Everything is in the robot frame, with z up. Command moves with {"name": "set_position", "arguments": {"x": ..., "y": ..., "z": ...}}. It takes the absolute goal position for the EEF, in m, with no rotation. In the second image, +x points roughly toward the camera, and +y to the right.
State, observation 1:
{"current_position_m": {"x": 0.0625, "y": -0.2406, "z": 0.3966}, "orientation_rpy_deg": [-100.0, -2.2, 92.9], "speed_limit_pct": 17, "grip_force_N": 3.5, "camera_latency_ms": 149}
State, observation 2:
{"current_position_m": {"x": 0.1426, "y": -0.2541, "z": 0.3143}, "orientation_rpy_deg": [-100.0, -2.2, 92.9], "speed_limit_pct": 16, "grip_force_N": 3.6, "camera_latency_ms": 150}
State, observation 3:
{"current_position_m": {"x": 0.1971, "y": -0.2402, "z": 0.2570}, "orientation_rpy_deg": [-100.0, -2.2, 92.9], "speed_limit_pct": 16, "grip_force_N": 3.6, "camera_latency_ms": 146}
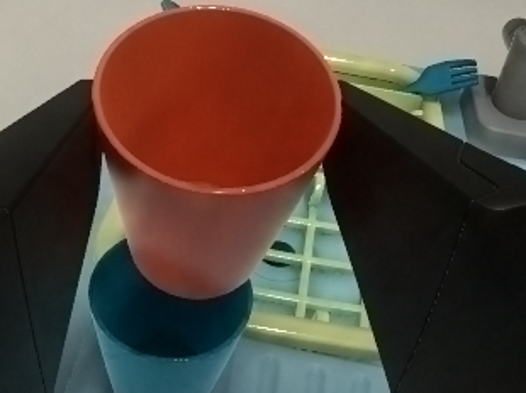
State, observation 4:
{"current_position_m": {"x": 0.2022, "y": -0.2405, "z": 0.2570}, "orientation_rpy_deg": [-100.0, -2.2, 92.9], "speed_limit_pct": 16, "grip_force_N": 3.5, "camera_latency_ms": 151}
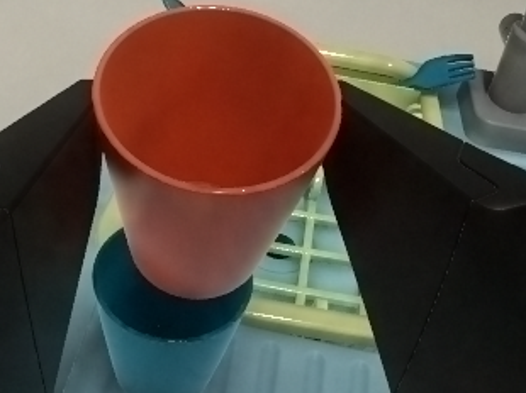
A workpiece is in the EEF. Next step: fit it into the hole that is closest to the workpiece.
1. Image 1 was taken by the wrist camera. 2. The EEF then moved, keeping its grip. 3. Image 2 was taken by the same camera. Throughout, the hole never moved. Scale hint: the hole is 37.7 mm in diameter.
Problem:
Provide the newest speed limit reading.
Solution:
16%

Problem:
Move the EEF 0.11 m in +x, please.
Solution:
{"name": "set_position", "arguments": {"x": 0.3122, "y": -0.2405, "z": 0.2570}}

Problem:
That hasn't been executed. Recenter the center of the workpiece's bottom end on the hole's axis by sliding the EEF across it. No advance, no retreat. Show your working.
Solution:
Now at {"x": 0.2022, "y": -0.2405, "z": 0.2570}
Move by {"x": -0.0022, "y": -0.0044, "z": 0.0000}
x: 0.2022 - 0.0022 = 0.2000
y: -0.2405 - 0.0044 = -0.2449
z: 0.2570 + 0.0000 = 0.2570
Answer: {"name": "set_position", "arguments": {"x": 0.2000, "y": -0.2449, "z": 0.2570}}

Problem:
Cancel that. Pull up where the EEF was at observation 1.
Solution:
{"x": 0.0625, "y": -0.2406, "z": 0.3966}
